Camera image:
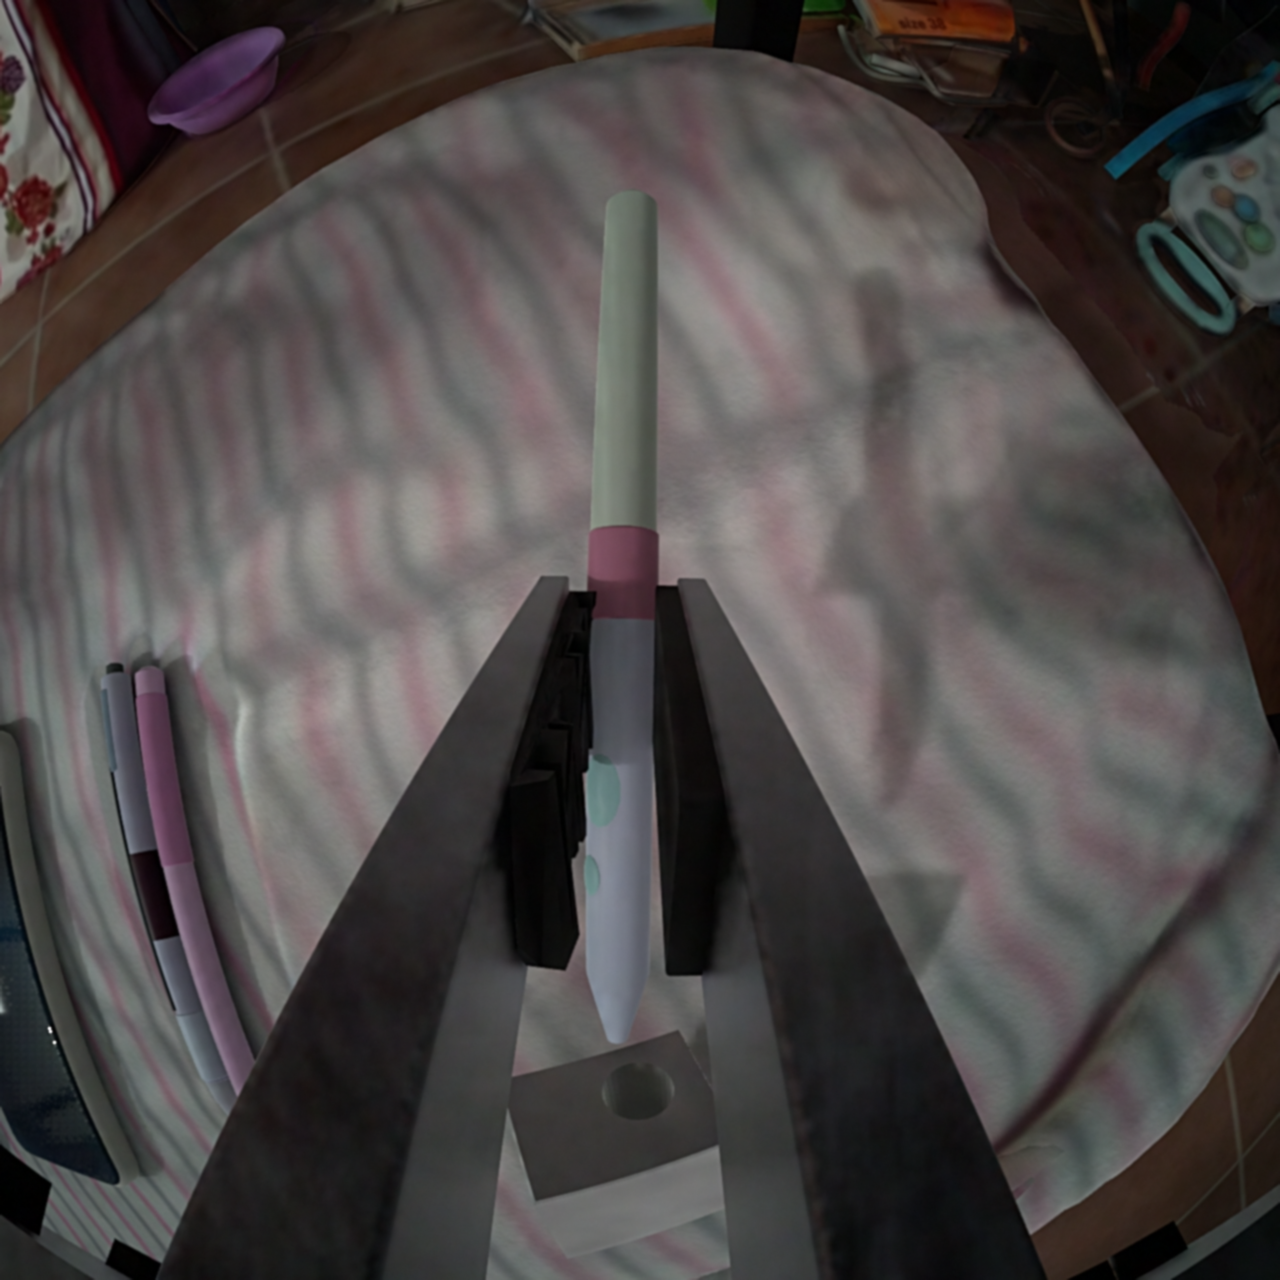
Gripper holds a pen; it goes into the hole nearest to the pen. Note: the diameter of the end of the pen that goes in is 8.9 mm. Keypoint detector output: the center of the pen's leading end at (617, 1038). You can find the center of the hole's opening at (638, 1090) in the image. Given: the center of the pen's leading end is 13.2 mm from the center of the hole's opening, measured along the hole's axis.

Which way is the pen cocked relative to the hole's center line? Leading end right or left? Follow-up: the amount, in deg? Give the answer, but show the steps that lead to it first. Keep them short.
Leading end at (617, 1038)
50 mm back along its center line: (620, 711)
If it were straight, that would be at (580, 760)
The difference has a component of 47.8 px right
At about 8.46 px/mm, that's 47.8 / 8.46 = 5.7 mm
Its back end leans asin(5.7 / 50) = 7° that way, so its leading end points left
So: left, 7°
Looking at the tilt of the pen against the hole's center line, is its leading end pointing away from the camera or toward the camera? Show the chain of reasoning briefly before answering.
If it were straight, the pen would be seen about 35° from end-on
It's seen about 56° from end-on
Its back end leans 56 - 35 = 21° away from the camera, so its leading end points toward the camera
So: toward
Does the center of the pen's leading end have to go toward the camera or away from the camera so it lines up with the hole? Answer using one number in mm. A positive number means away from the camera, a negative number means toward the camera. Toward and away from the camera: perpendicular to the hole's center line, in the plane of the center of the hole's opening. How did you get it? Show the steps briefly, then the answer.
Leading end at (617, 1038), hole at (638, 1090)
Gap along the axis ≈ 13.2 mm
Pushed straight in, it lands at (624, 1080)
Its miss has a component of 11.9 px away from the camera
Scale that way ≈ 4.92 px/mm
Offset = 11.9 / 4.92 = 2.4 mm
So: -2.4
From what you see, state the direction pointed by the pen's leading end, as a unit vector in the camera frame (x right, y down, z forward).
[-0.02, 1.00, -0.04]
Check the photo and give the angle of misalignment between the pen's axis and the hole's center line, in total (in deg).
22°
